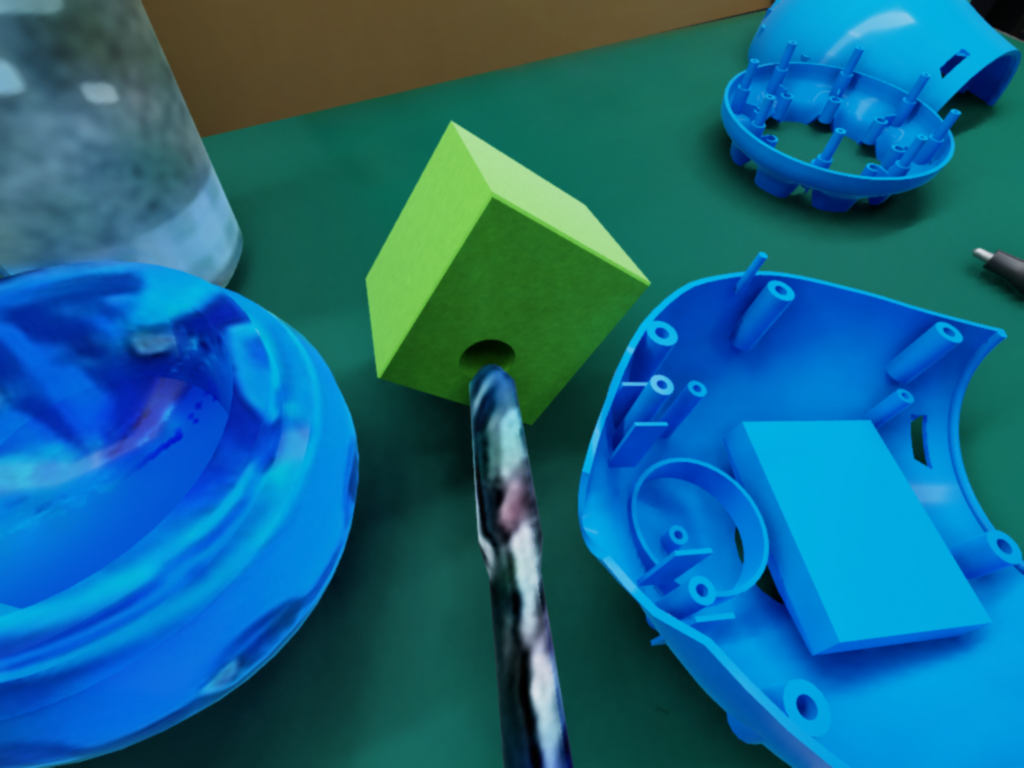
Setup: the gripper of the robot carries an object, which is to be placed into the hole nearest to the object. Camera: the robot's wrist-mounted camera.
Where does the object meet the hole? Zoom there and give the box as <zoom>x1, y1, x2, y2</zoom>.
<zoom>390, 250, 650, 510</zoom>
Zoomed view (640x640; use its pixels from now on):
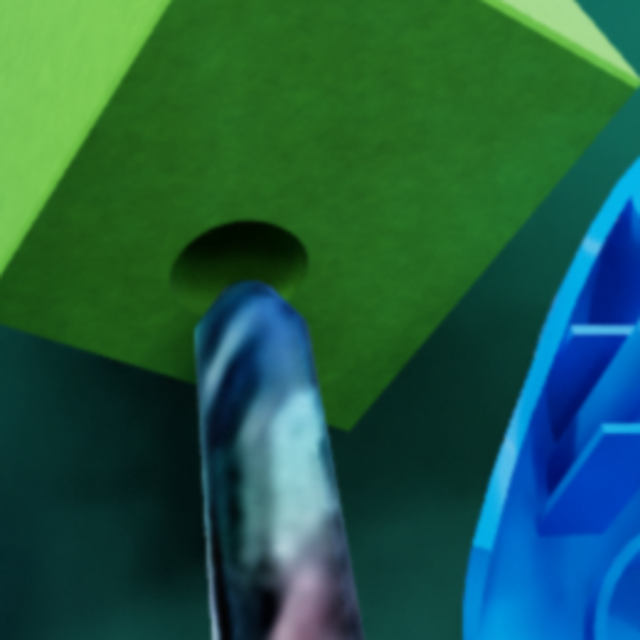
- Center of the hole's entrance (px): (239, 272)
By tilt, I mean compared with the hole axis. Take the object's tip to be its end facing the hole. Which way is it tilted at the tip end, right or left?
right
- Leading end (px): (247, 296)
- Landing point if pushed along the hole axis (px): (243, 285)
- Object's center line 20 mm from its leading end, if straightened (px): (293, 425)
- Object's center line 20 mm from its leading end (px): (264, 433)
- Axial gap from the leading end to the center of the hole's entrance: 1.9 mm
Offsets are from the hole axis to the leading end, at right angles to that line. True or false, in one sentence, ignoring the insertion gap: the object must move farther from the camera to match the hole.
False, it must not move farther from the camera.
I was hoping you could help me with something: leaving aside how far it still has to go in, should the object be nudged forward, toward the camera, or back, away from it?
forward
